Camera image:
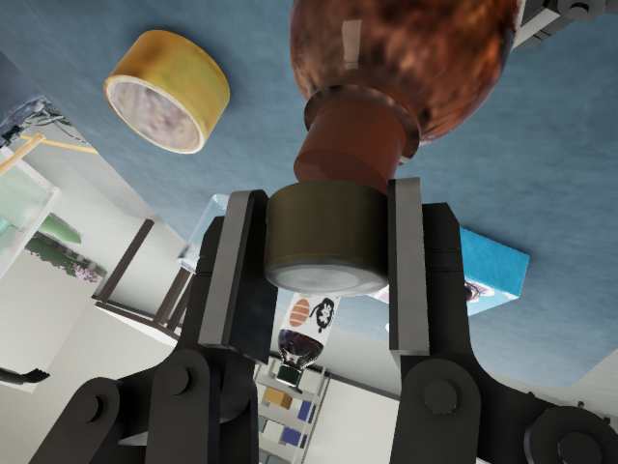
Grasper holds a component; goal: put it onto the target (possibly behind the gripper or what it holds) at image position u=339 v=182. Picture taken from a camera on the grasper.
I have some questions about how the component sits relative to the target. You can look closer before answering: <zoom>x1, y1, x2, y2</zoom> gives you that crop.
<zoom>220, 130, 410, 320</zoom>
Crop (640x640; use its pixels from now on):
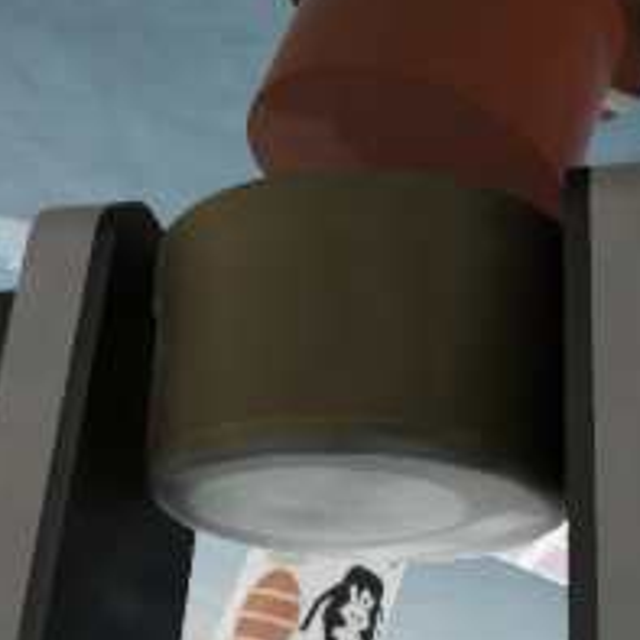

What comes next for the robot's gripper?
Tilt the component's back end 16.7 deg to the left, pivoting on its leading end. Then guide it straight on.
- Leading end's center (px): (370, 272)
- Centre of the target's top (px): (402, 177)
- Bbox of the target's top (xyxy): [246, 64, 566, 273]
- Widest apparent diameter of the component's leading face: 430 px
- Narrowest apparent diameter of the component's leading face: 188 px
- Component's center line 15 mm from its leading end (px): (361, 470)
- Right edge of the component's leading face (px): (578, 295)
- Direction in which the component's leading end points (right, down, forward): [0.06, -0.92, 0.39]
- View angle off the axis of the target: 57.6 deg
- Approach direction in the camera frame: [0.34, -0.84, 0.42]
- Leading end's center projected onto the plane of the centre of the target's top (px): (407, 179)
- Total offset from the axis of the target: 0 mm
